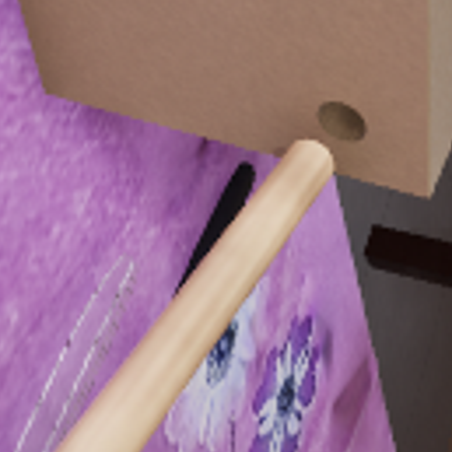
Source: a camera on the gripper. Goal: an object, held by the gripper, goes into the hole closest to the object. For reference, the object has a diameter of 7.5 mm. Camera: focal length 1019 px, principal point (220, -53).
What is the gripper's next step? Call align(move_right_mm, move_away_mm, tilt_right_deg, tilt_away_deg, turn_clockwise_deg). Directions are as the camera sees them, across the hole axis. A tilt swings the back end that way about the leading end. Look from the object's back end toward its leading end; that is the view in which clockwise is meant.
align(1.1, -5.9, 5, 8, 0)
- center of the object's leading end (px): (313, 158)
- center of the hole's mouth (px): (341, 122)
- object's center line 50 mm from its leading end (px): (141, 393)
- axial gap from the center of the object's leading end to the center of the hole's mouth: 4 mm
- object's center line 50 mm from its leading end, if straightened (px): (159, 439)
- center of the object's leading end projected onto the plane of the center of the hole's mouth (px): (323, 139)
